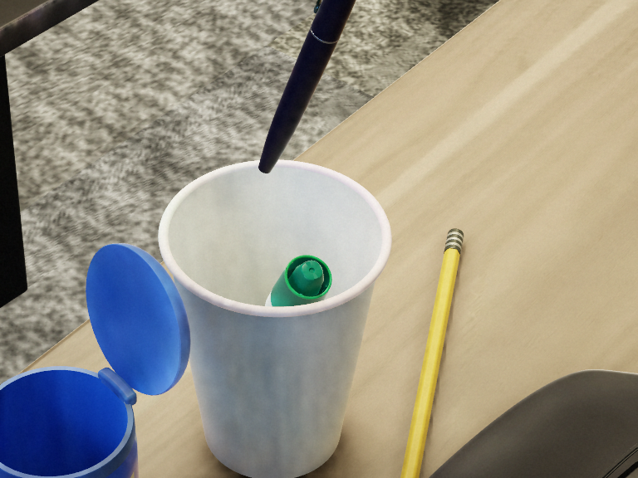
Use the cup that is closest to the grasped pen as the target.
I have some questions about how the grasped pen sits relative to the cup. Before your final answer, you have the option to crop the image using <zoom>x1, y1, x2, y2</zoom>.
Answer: <zoom>110, 40, 490, 420</zoom>
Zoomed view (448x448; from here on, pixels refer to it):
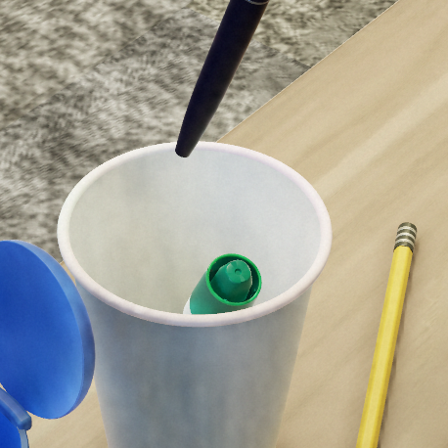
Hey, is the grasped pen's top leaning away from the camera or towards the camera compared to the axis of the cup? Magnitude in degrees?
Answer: 8° towards
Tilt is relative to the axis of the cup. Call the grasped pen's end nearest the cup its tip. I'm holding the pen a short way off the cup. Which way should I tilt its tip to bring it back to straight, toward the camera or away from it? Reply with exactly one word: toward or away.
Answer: toward
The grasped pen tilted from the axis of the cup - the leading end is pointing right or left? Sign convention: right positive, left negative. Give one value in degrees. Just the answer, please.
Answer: -16
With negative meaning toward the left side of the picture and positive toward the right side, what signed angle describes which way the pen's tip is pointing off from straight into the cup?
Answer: -16°
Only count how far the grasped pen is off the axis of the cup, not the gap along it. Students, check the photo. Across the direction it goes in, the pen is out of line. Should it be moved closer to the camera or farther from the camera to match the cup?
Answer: Closer
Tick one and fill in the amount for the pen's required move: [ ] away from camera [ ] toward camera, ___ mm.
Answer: Toward camera, 3.8 mm
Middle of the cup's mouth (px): x=195, y=226
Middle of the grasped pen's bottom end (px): x=182, y=151
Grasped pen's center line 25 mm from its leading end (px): x=206, y=97
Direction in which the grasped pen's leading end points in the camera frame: [-0.31, 0.63, 0.71]
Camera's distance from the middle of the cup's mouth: 66.4 cm
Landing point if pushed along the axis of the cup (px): x=181, y=218
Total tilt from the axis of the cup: 18°
